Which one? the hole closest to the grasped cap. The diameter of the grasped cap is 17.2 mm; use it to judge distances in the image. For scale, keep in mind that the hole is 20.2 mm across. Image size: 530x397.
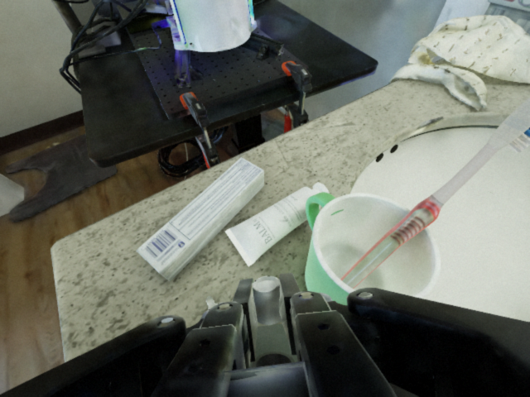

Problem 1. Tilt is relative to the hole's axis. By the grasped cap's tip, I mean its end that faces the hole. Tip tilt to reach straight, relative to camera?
15° toward the camera.

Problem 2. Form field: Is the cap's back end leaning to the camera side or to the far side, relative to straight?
The back end leans 15° to the camera side.

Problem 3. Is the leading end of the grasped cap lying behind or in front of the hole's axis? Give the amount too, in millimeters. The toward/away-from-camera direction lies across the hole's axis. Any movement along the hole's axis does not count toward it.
In front, 12.9 mm

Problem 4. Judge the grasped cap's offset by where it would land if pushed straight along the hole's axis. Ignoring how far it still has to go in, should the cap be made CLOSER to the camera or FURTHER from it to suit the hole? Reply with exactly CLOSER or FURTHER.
FURTHER

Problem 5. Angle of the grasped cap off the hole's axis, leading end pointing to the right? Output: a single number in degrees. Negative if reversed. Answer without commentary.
4

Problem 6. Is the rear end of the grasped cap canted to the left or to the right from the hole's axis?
Left

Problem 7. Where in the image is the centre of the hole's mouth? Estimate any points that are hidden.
(273, 364)

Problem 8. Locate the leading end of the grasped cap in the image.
(271, 313)

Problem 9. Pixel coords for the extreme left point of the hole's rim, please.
(255, 365)

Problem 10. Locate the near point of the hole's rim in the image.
(274, 376)

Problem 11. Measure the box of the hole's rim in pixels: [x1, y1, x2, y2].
[255, 353, 291, 376]

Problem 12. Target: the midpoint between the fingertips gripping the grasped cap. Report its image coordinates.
(268, 295)

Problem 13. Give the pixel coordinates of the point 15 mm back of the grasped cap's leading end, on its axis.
(267, 288)

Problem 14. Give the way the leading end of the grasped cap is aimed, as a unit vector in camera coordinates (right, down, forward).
[0.14, 0.97, 0.22]

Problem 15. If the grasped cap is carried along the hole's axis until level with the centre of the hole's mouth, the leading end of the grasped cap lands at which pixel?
(275, 380)

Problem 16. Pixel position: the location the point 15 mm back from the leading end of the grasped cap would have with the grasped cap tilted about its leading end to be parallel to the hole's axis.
(269, 284)
